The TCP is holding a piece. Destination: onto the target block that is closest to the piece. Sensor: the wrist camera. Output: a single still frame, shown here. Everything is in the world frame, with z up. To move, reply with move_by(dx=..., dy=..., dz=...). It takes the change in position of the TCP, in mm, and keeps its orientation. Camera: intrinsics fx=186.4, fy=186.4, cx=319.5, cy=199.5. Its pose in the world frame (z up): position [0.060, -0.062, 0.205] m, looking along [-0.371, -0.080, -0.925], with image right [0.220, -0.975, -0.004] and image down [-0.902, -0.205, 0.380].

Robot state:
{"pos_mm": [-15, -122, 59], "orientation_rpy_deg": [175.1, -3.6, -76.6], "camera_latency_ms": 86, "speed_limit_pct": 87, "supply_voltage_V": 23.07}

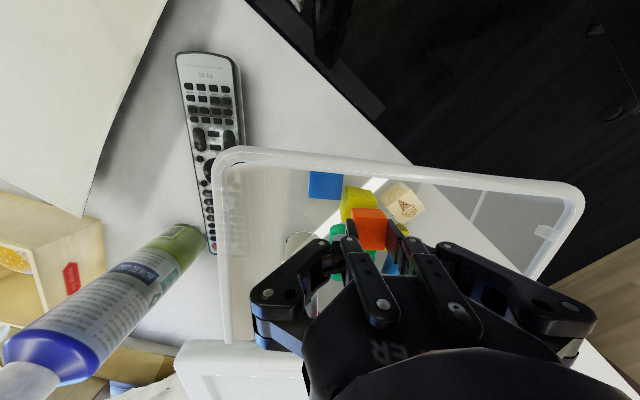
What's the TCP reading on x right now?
-15 mm
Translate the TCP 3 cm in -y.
move_by(dx=0, dy=-30, dz=0)
